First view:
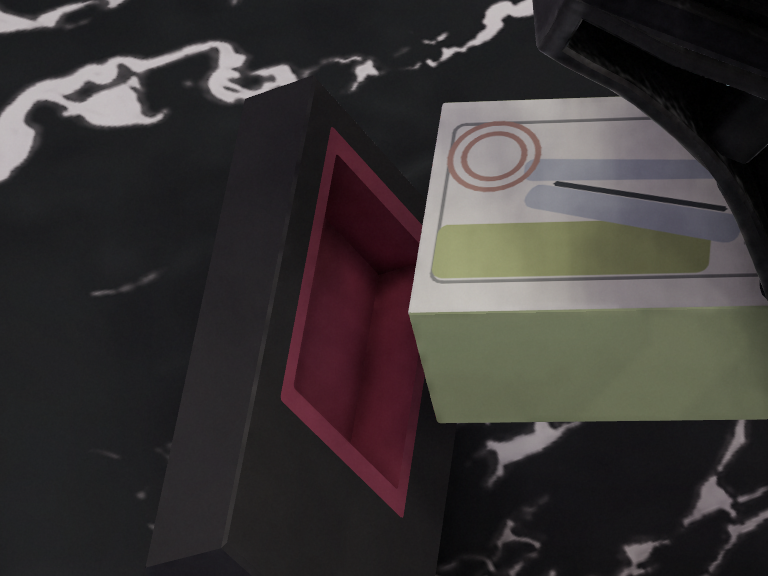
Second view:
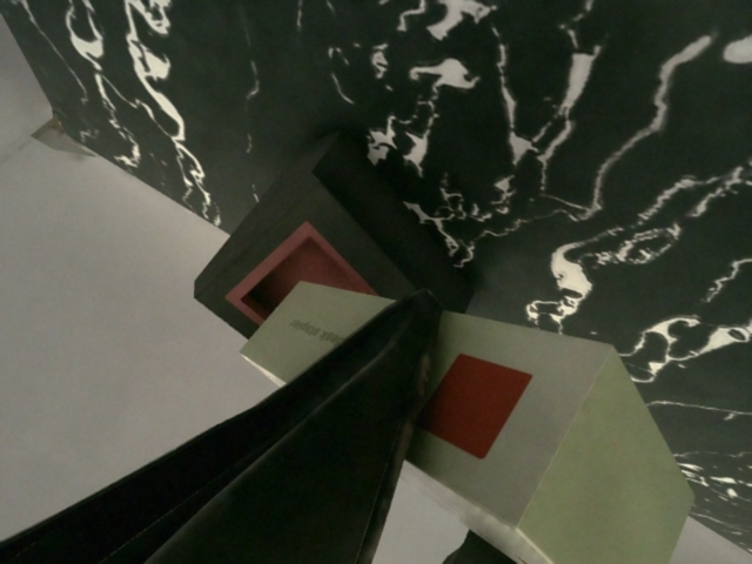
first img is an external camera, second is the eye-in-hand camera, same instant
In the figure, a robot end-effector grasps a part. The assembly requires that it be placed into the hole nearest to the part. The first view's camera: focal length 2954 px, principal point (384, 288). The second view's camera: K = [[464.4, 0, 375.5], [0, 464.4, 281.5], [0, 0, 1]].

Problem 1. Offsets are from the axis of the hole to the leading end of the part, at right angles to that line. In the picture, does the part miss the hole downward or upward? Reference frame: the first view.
It misses upward in the picture.
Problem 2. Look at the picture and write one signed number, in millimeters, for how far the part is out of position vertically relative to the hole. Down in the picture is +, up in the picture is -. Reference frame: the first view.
-7 mm
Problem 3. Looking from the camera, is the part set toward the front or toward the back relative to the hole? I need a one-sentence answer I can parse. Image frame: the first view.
It is set toward the front.
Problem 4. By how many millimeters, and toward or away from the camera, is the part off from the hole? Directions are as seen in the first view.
8 mm toward the camera.
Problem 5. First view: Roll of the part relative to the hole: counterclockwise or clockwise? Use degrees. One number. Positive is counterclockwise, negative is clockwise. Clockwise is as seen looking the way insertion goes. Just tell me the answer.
-3
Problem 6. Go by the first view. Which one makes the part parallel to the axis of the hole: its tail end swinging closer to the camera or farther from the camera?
closer
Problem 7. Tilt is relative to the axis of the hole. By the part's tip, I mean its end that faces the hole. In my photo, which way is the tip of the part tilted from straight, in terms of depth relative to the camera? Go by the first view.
Toward the camera
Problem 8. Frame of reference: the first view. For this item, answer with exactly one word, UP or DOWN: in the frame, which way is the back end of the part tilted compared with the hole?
DOWN
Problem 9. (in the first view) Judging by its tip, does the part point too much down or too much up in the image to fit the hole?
up
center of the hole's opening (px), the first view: (366, 319)
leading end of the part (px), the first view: (439, 261)
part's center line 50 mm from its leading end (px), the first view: (704, 255)
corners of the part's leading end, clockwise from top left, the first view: (441, 101), (468, 215), (436, 424), (407, 312)
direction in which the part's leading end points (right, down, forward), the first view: [-0.98, 0.02, 0.22]
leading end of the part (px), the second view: (319, 360)
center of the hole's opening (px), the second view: (324, 312)
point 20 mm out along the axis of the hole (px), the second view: (336, 336)
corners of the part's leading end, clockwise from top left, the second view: (299, 279), (385, 368), (337, 434), (237, 351)
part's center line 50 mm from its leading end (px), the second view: (404, 402)
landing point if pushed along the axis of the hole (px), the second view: (306, 330)
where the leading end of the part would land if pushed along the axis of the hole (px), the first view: (337, 292)
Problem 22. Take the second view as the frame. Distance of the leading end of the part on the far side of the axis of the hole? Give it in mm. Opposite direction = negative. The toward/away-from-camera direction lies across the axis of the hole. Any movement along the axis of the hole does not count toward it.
4
